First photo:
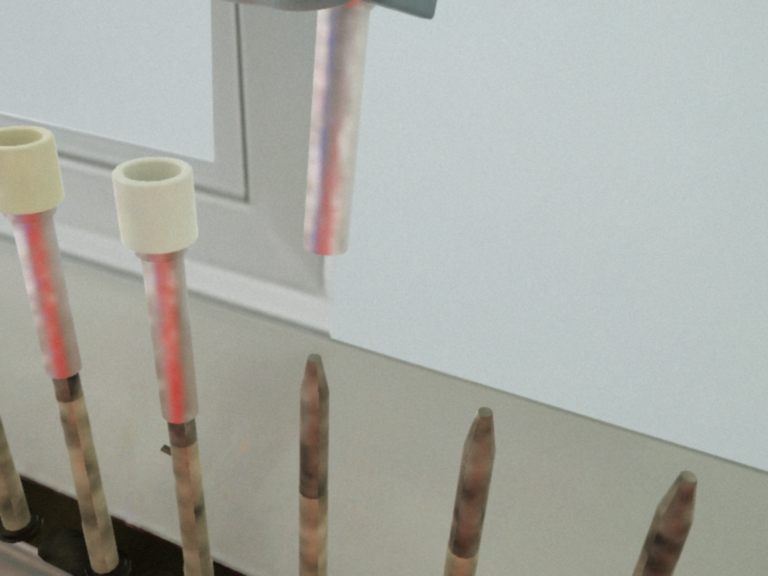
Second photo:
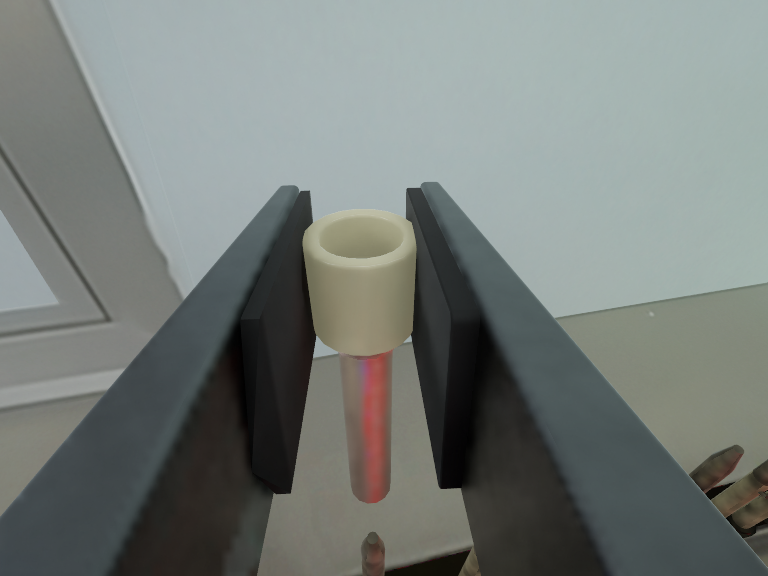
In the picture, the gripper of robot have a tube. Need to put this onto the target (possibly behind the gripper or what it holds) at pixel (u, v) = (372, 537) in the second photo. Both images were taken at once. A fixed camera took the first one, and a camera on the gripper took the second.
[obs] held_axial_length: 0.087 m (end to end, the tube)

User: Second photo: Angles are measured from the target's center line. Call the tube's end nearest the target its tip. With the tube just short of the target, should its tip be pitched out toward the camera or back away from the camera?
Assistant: Back away from the camera

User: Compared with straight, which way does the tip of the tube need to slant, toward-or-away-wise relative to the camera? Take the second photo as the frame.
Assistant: Away from the camera

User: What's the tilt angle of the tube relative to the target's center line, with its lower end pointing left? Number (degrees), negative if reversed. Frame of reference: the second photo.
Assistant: 0

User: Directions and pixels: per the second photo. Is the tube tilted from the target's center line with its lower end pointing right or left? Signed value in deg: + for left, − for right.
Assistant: 0

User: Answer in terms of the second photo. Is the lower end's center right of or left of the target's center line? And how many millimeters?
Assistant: left, 0.1 mm

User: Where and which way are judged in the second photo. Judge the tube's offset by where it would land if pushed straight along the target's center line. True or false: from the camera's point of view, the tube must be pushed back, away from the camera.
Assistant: False
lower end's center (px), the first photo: [325, 246]
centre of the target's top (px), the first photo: [314, 357]
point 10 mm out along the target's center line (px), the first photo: [314, 328]
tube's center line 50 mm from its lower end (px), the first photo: [340, 52]
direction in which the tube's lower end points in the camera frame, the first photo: [-0.11, 0.90, 0.43]
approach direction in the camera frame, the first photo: [-0.05, 0.86, 0.51]
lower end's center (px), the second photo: [370, 483]
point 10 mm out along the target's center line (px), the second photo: [372, 527]
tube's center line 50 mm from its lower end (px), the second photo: [366, 371]
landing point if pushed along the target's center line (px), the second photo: [371, 523]
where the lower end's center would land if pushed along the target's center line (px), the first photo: [324, 349]

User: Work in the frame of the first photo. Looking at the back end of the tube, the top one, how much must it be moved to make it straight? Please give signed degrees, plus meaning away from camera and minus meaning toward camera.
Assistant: -5°
